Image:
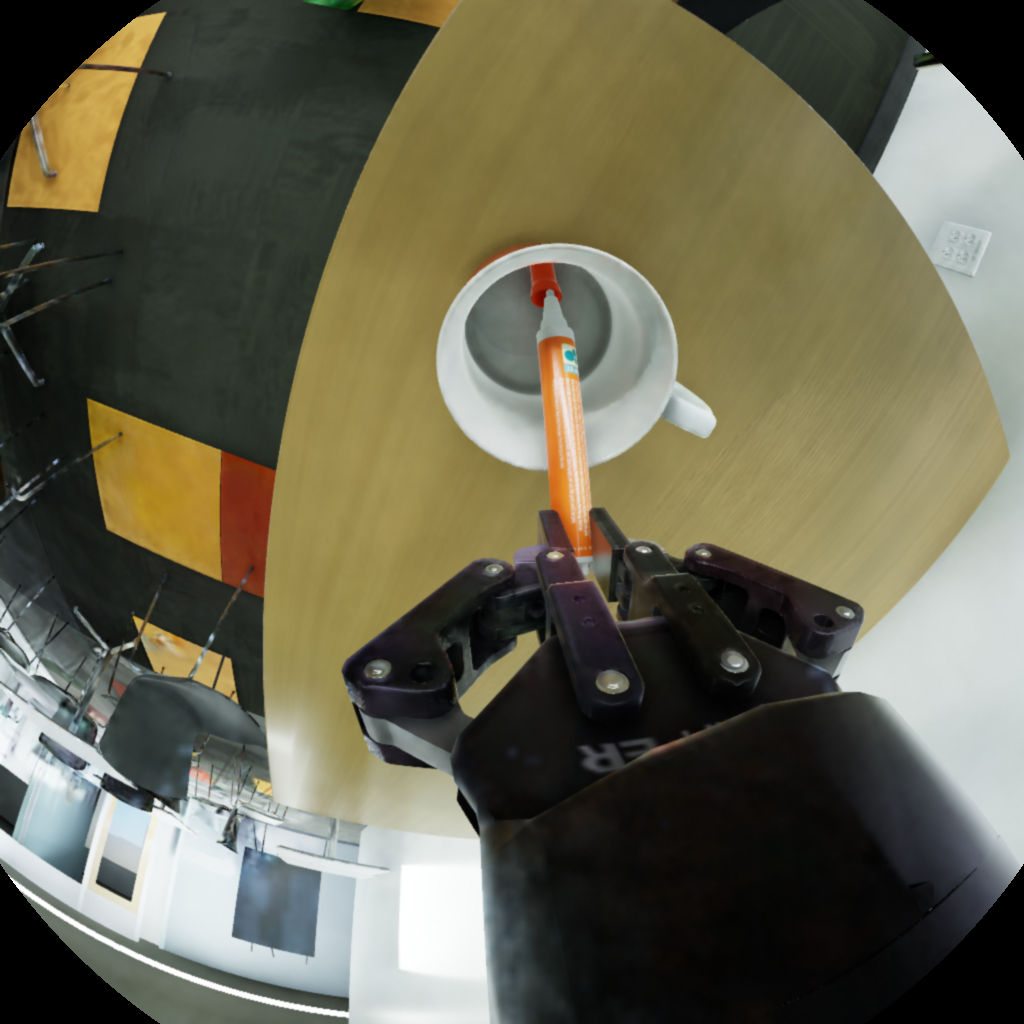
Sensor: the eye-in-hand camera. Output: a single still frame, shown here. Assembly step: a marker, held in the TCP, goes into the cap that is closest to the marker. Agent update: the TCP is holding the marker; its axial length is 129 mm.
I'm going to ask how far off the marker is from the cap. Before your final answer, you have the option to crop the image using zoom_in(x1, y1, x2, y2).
zoom_in(490, 250, 610, 370)
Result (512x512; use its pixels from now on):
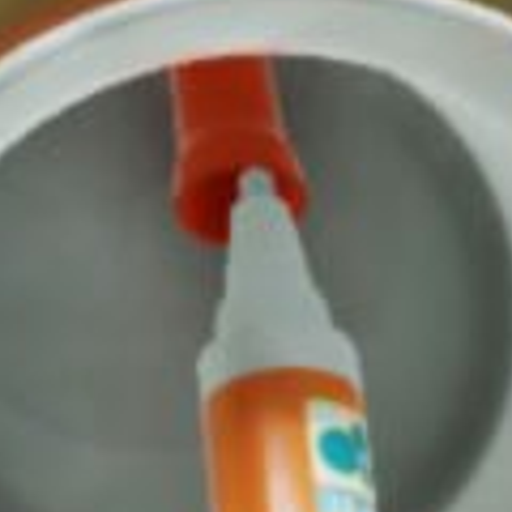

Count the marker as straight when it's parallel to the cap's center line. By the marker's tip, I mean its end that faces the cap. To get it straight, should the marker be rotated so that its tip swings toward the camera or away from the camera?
Away from the camera

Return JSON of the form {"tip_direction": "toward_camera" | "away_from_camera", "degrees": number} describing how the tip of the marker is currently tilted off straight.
{"tip_direction": "toward_camera", "degrees": 6}

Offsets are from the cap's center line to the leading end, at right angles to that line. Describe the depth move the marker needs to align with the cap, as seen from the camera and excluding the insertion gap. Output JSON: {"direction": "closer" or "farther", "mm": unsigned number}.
{"direction": "farther", "mm": 8.7}

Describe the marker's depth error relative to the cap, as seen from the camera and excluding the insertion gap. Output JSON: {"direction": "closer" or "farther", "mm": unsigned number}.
{"direction": "closer", "mm": 8.7}

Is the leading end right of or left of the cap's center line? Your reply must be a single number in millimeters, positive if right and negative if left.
2.1

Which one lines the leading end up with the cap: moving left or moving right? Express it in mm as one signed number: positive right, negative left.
-2.1
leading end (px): (255, 173)
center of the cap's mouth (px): (241, 205)
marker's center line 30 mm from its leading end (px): (282, 403)
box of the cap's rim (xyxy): [186, 168, 296, 240]
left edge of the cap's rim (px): (186, 212)
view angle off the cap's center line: 49°
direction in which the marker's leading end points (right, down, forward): [-0.06, -0.99, 0.12]
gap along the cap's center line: 3.2 mm
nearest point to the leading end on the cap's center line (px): (244, 225)
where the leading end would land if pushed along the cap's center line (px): (252, 153)
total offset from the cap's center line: 8.9 mm
